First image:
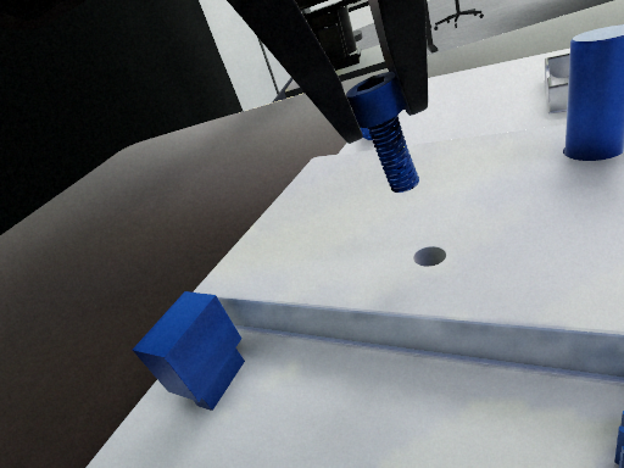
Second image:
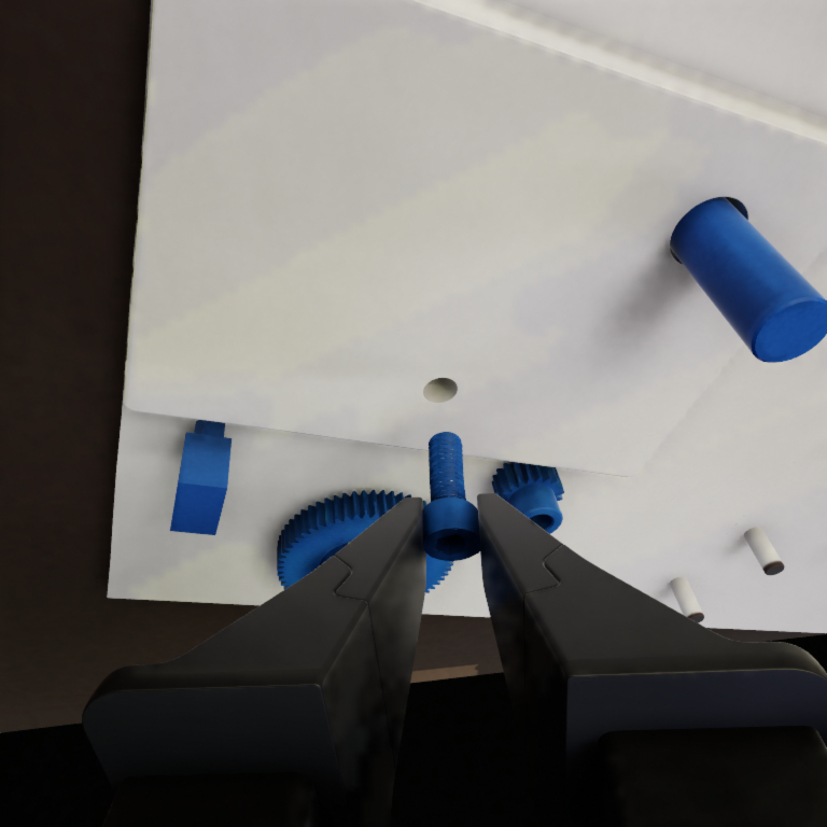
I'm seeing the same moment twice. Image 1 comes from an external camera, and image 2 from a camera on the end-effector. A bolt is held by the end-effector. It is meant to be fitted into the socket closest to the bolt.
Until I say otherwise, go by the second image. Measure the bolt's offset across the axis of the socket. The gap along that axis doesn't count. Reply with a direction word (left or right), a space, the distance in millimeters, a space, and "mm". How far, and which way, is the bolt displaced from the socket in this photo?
left 2 mm
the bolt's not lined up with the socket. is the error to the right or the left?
to the left
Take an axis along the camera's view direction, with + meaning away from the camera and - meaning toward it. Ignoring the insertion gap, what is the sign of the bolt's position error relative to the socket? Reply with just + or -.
-
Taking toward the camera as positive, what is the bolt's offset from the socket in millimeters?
4 mm
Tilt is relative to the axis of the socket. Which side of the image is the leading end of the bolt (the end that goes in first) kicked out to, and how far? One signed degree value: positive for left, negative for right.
-7°
